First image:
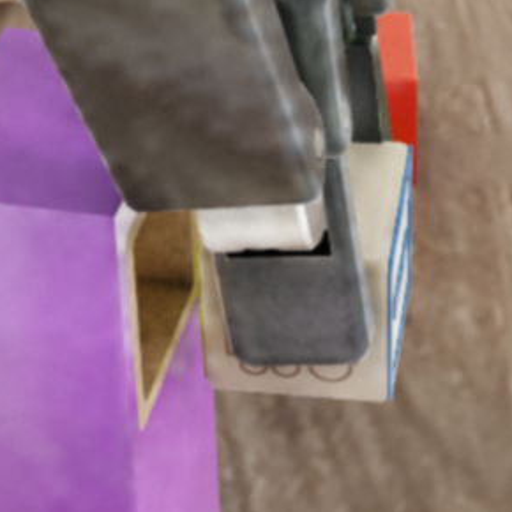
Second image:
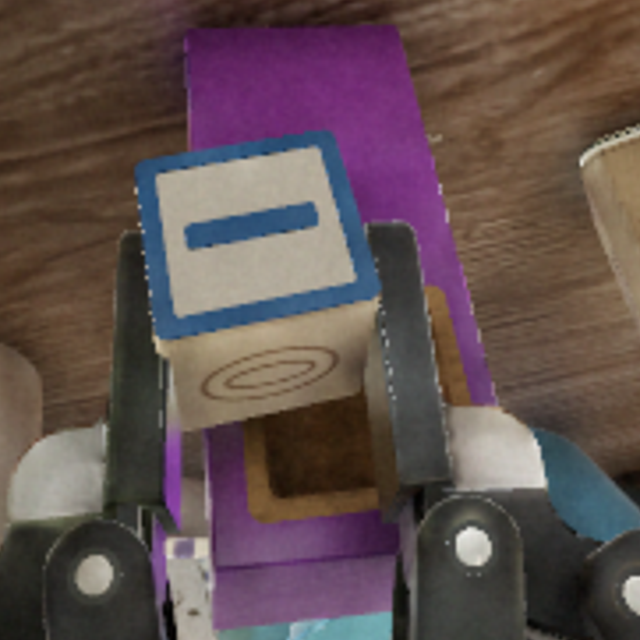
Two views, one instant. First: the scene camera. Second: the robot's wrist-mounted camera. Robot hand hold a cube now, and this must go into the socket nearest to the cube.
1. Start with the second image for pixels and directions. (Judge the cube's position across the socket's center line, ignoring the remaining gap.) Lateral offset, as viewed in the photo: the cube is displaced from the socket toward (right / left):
Left

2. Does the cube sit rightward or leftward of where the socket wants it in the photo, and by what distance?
Leftward, 18 mm

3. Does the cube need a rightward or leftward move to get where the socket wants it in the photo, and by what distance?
Rightward, 18 mm

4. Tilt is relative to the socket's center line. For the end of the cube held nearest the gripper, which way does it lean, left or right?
left

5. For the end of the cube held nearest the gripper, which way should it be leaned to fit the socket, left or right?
right

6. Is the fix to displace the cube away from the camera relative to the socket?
No

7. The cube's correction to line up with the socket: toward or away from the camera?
Toward

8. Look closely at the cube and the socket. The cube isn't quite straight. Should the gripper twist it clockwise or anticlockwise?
clockwise

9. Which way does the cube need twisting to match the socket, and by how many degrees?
Clockwise, 5°
